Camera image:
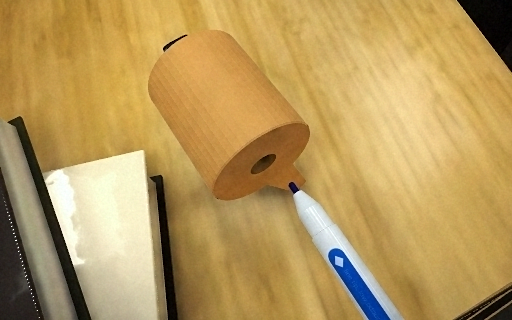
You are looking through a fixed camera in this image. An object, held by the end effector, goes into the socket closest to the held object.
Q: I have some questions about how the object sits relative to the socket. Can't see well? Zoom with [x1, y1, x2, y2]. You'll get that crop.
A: [190, 80, 360, 250]
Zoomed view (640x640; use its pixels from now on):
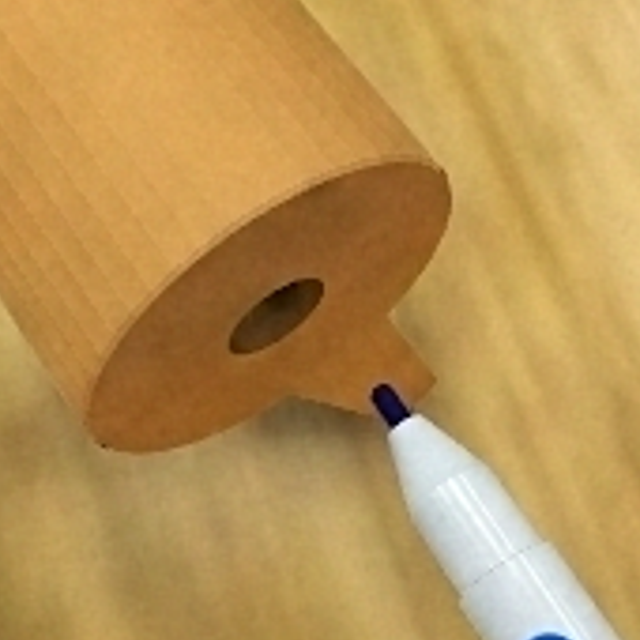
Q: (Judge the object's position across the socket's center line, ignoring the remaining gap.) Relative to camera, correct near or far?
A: Near
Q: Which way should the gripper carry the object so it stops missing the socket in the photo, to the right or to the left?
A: It should carry it to the left.
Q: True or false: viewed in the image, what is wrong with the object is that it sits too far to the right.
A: True
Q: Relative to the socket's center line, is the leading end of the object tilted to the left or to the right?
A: right
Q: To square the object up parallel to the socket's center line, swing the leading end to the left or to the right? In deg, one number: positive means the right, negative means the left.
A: -2.6
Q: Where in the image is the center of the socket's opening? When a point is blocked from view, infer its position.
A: (276, 317)
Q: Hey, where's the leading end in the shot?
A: (377, 387)
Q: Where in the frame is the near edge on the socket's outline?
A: (262, 299)
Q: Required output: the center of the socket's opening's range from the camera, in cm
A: 14.6 cm
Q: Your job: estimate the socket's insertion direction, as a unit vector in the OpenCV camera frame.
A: [-0.55, -0.74, 0.39]
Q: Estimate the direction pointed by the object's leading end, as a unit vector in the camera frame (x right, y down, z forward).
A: [-0.49, -0.75, 0.44]
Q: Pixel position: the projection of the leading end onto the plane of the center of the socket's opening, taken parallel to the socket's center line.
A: (310, 299)
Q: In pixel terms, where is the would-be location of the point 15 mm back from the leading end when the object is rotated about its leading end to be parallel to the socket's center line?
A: (469, 508)
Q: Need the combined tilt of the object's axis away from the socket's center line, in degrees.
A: 4.0
